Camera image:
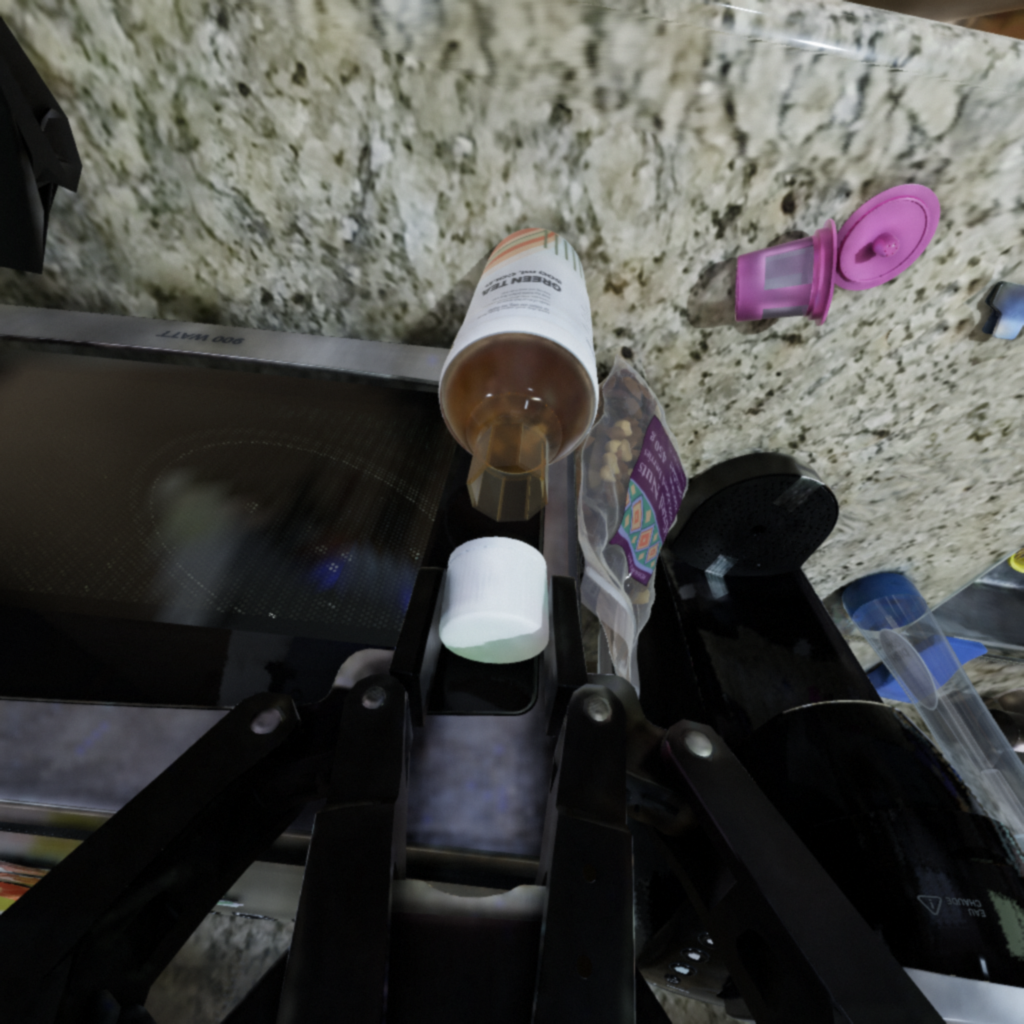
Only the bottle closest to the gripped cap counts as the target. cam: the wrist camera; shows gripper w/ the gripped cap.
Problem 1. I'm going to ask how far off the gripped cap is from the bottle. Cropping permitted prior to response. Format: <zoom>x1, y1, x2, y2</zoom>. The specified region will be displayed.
<zoom>370, 430, 630, 690</zoom>
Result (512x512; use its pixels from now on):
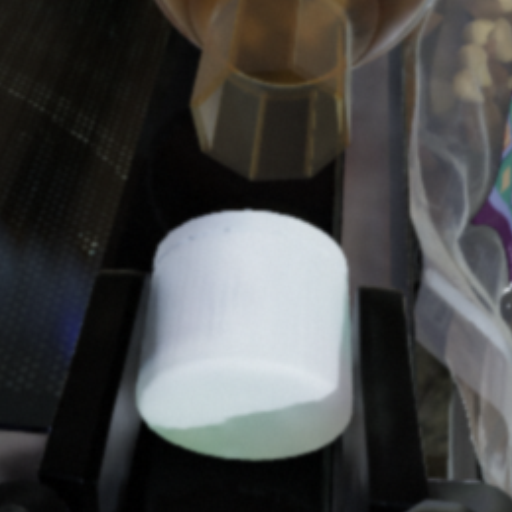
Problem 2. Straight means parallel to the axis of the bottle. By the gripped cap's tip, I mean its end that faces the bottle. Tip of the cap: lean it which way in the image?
Right
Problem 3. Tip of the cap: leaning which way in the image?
Left
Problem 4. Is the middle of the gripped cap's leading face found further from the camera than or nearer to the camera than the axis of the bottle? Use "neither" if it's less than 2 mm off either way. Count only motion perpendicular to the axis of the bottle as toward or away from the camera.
Further
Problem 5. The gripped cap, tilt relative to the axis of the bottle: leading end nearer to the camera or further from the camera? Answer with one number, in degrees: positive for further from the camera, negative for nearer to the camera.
-4.8
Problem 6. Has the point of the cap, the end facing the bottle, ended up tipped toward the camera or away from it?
Toward the camera
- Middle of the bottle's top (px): (270, 125)
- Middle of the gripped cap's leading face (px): (250, 270)
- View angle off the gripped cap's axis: 55.8 degrees
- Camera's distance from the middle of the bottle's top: 13.7 cm
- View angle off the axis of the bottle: 41.4 degrees
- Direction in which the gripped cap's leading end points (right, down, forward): [0.05, -0.75, 0.66]
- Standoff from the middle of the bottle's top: 16 mm
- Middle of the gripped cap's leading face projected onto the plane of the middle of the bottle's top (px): (260, 194)
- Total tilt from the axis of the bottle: 5.1 degrees
